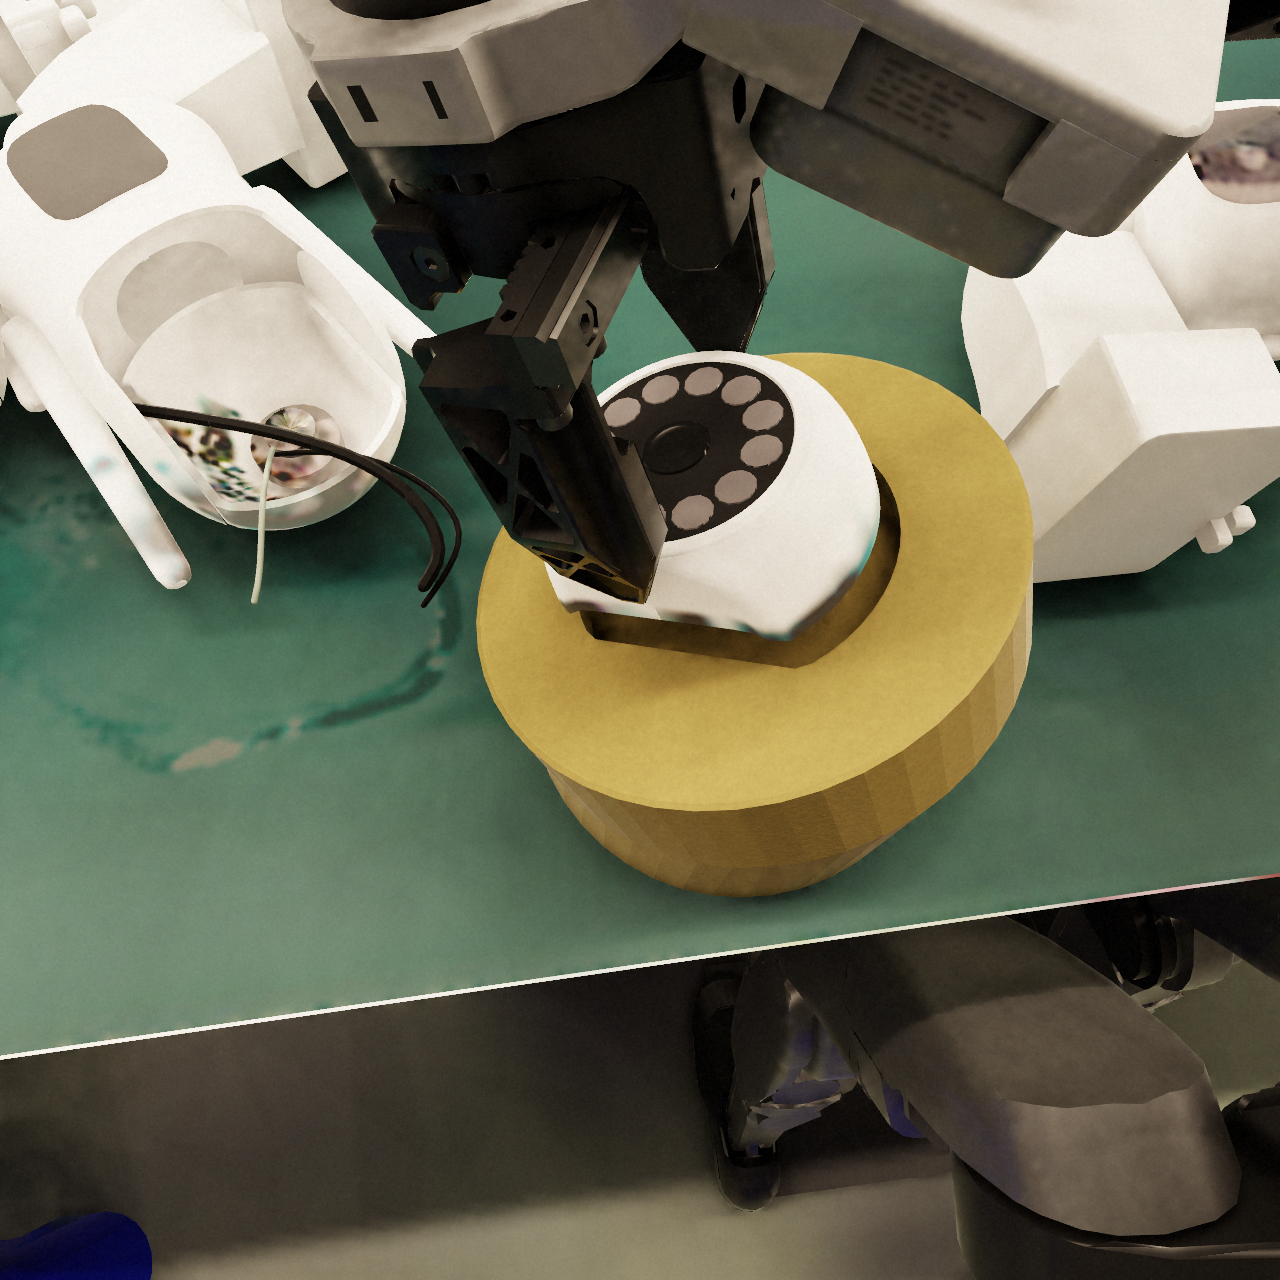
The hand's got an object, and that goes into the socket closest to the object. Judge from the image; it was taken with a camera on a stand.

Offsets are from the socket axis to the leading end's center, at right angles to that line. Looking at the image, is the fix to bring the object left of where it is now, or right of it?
The fix is to bring it right.
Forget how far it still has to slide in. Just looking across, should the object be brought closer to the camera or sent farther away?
closer
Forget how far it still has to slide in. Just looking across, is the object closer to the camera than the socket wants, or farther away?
farther away
